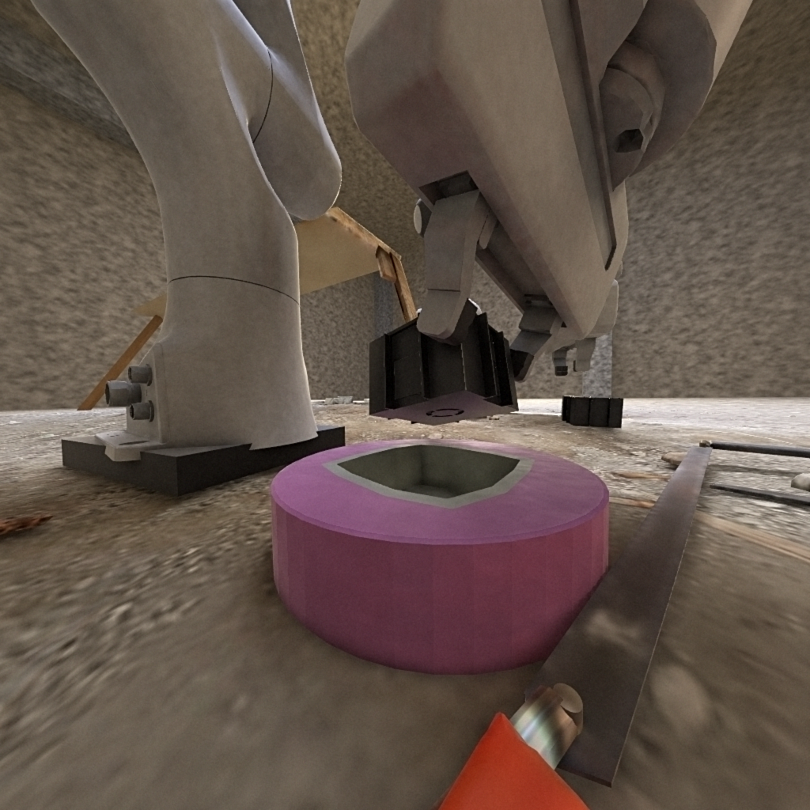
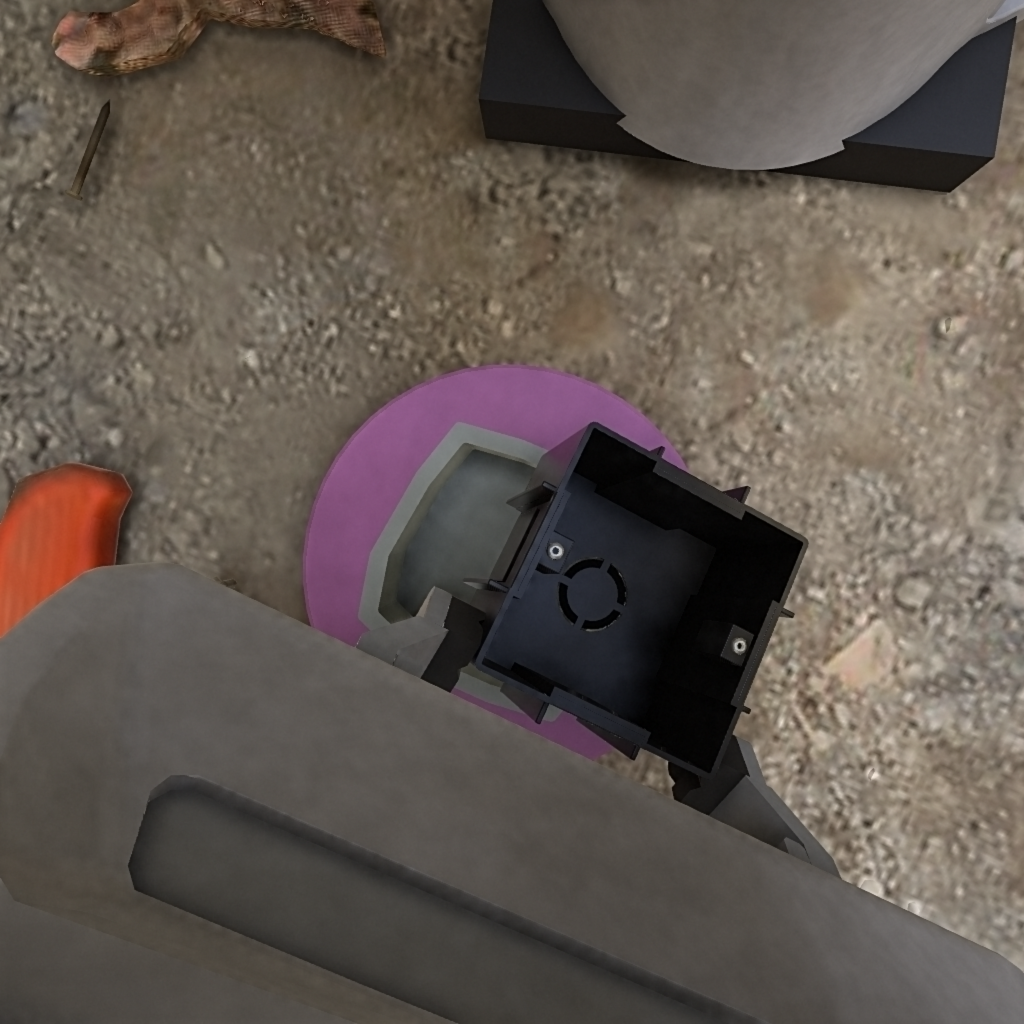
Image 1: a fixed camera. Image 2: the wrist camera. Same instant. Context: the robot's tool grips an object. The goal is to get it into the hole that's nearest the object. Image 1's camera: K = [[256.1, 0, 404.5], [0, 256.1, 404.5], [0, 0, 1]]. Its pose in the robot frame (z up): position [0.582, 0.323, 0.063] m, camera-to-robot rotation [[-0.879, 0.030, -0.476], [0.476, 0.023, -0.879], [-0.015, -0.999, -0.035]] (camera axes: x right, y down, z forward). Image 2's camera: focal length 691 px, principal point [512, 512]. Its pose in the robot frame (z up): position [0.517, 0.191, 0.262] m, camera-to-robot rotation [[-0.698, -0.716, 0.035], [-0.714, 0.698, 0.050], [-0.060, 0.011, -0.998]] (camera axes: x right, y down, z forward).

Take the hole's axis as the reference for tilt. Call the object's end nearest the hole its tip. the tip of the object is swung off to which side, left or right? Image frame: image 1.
right
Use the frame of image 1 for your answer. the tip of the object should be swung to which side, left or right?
left
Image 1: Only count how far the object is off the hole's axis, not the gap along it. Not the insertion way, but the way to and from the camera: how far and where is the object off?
26.6 mm too far from the camera
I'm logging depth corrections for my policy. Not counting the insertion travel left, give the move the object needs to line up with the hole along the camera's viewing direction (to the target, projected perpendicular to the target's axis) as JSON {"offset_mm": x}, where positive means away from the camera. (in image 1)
{"offset_mm": -26.6}
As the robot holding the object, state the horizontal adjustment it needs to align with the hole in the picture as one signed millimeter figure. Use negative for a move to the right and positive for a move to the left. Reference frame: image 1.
+8.6 mm
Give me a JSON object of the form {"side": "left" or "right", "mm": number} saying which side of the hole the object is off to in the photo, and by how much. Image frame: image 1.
{"side": "right", "mm": 8.6}
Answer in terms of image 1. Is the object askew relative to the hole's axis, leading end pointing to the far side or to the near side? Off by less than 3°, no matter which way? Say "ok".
near side
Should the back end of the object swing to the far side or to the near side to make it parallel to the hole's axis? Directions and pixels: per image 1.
near side
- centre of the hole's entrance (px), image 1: [429, 461]
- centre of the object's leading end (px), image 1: [444, 413]
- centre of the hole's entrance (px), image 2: [505, 571]
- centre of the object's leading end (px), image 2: [591, 594]
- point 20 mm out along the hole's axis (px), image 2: [500, 577]
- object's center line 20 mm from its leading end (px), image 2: [614, 596]
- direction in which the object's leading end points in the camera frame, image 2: [-0.20, 0.09, 0.98]
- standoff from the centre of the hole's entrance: 22.4 mm
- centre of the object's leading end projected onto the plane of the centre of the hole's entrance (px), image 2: [587, 585]
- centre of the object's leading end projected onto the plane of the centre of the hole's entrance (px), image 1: [445, 450]
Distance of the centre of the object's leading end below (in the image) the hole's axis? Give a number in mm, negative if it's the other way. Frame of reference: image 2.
4.4
